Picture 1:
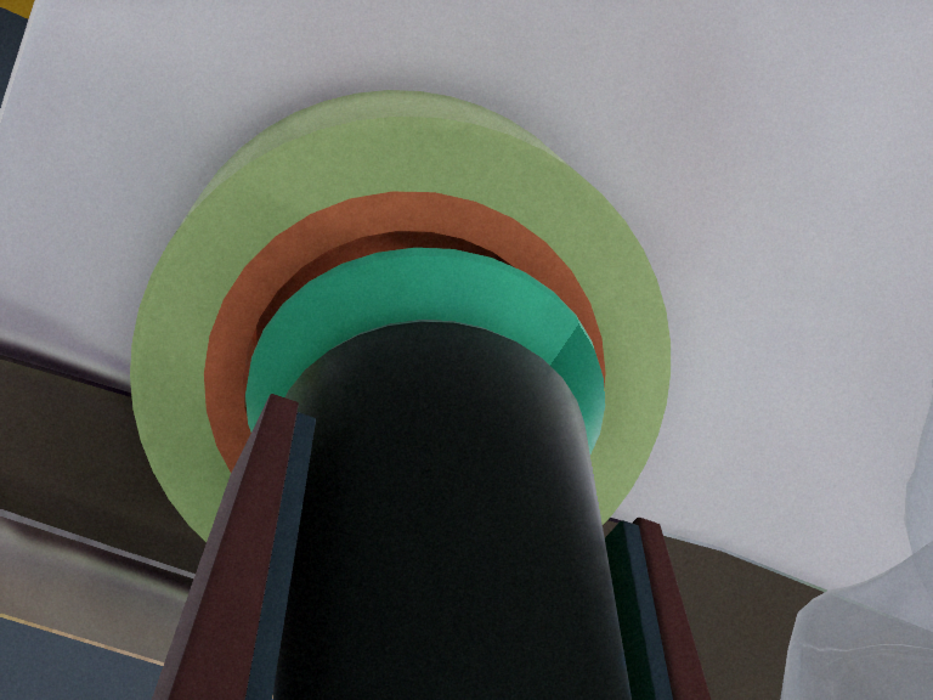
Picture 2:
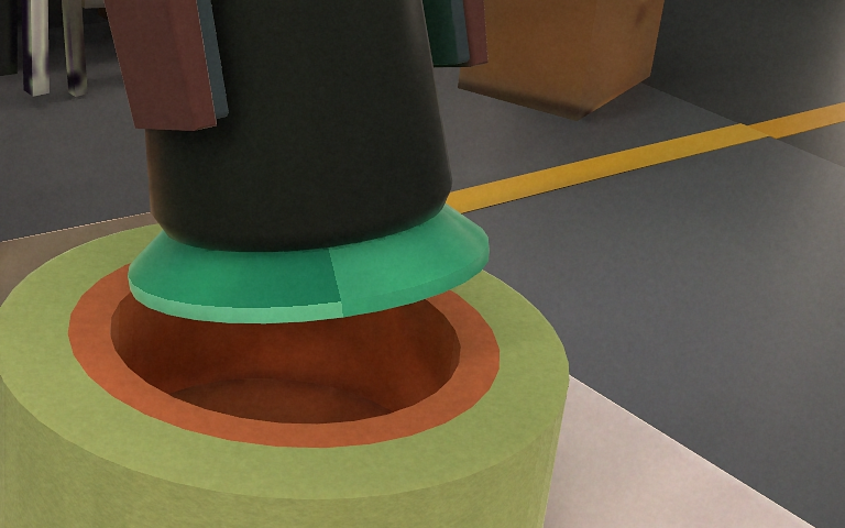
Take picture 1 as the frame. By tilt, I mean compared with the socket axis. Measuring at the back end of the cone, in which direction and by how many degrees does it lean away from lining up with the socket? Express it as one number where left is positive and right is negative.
+6°
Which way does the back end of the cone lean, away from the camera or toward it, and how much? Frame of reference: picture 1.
Away from the camera, 13 degrees.
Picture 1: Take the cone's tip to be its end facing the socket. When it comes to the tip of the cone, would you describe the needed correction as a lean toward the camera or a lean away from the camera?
Away
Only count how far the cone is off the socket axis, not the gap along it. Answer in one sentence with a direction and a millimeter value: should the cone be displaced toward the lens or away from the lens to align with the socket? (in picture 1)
It should be displaced 4.5 mm away from the lens.
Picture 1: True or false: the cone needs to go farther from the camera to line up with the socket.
True
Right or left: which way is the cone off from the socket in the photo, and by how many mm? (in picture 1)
Right, 3.0 mm
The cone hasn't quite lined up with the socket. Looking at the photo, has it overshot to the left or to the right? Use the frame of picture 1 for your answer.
It has overshot to the right.
